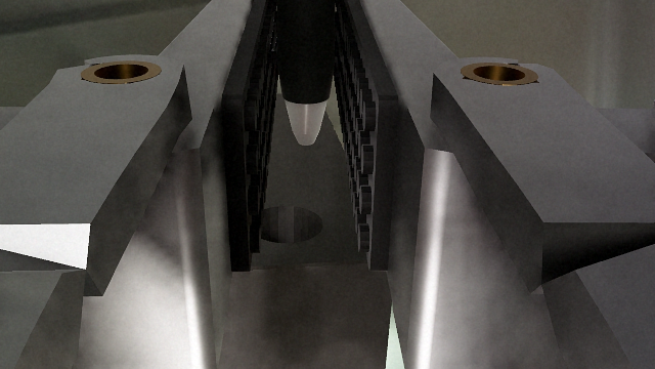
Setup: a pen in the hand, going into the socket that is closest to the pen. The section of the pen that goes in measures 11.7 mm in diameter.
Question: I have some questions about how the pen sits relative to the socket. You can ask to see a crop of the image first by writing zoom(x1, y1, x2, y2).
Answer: zoom(120, 0, 470, 350)
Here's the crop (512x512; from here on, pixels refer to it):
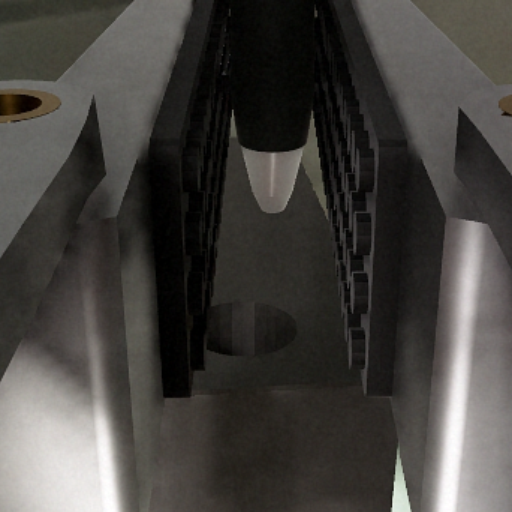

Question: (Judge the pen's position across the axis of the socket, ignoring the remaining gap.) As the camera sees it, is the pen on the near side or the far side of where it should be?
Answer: the far side

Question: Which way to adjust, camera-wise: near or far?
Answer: Near.

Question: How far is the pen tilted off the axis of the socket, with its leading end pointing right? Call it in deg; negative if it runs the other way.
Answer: 1

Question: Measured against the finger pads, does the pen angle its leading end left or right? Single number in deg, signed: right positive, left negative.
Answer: 0
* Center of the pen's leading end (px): (272, 209)
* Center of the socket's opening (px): (242, 327)
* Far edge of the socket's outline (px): (243, 301)
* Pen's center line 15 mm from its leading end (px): (272, 107)
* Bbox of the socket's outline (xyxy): [187, 301, 298, 356]
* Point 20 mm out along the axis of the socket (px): (243, 202)
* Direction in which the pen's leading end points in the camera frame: [-0.01, 0.90, 0.43]
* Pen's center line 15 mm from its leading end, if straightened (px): (274, 107)
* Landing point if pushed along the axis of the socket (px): (270, 319)
